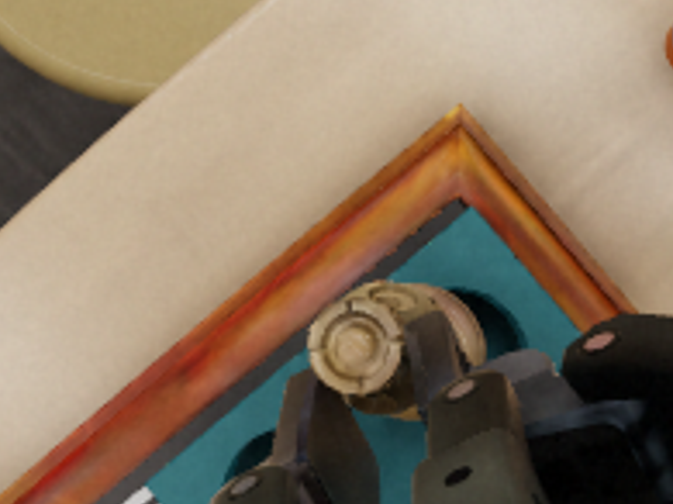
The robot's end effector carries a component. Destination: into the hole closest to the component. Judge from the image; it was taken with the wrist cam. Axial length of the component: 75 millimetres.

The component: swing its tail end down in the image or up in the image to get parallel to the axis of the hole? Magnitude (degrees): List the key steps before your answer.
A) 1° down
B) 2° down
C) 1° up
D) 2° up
Leading end at (417, 352)
50 mm back along its center line: (379, 345)
If it were straight, that would be at (423, 355)
The difference has a component of 9.7 px up in the image
At about 5.61 px/mm, that's 9.7 / 5.61 = 1.7 mm
Its tail end leans asin(1.7 / 50) = 2° that way, so its leading end points down in the image
Answer: B
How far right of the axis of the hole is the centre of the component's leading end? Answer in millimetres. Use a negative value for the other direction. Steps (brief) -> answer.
Leading end at (417, 352), hole at (458, 359)
Gap along the axis ≈ 7.6 mm
Pushed straight in, it lands at (417, 351)
Its miss has a component of 40.8 px left
Scale that way ≈ 4.39 px/mm
Offset = 40.8 / 4.39 = 9.3 mm
Answer: -9.3
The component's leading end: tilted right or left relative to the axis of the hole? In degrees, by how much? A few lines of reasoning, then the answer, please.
Leading end at (417, 352)
50 mm back along its center line: (379, 345)
If it were straight, that would be at (423, 355)
The difference has a component of 44.0 px left
At about 5.62 px/mm, that's 44.0 / 5.62 = 7.8 mm
Its tail end leans asin(7.8 / 50) = 9° that way, so its leading end points right
Answer: Right, 9°
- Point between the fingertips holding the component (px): (390, 397)
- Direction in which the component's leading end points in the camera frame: [0.15, 0.12, 0.98]
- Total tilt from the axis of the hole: 9°
